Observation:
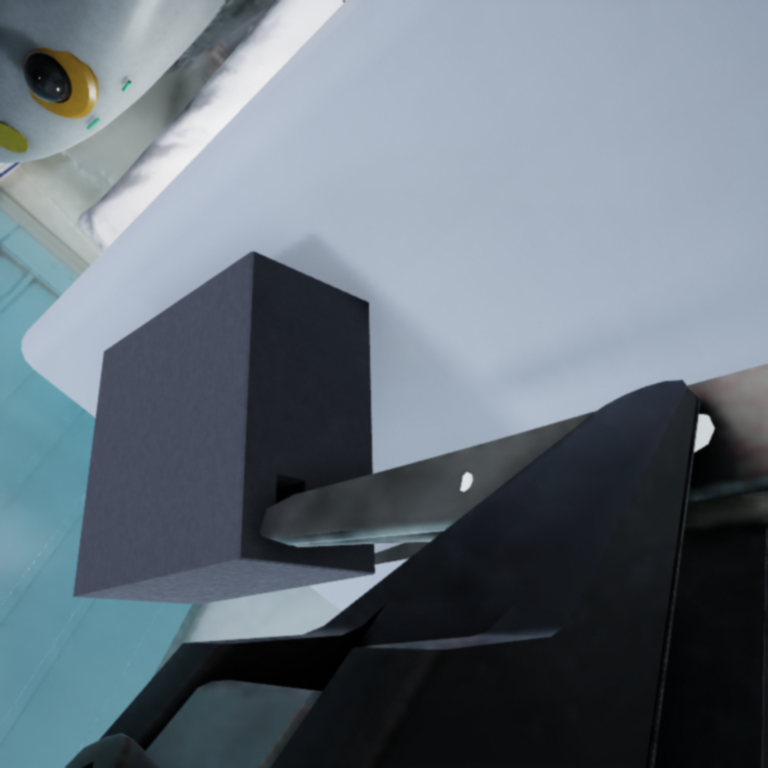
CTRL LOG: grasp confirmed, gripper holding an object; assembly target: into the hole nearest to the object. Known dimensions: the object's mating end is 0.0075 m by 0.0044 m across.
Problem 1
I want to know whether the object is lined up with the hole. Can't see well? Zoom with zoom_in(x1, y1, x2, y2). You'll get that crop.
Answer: zoom_in(150, 380, 470, 700)
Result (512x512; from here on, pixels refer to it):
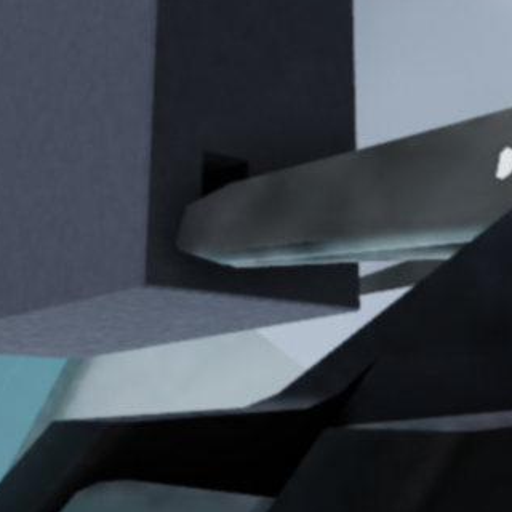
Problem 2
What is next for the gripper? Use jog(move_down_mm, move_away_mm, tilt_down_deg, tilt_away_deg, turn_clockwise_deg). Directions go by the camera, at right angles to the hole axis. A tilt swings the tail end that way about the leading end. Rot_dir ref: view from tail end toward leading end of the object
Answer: jog(-1.9, 5.8, -3, 8, -13)
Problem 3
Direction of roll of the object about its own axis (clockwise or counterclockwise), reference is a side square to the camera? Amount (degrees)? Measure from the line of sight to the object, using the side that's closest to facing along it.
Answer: 26.9° clockwise
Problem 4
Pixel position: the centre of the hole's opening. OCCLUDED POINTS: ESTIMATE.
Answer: (225, 200)
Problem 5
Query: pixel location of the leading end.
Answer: (192, 232)
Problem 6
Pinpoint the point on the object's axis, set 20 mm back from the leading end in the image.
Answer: (330, 211)
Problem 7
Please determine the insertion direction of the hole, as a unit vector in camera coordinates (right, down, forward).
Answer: [-0.71, 0.29, 0.65]
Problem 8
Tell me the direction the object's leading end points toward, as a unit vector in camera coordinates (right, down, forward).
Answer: [-0.62, 0.22, 0.75]
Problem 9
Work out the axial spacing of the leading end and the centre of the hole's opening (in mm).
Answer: 1.7
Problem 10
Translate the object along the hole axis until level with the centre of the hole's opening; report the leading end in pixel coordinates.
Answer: (180, 235)
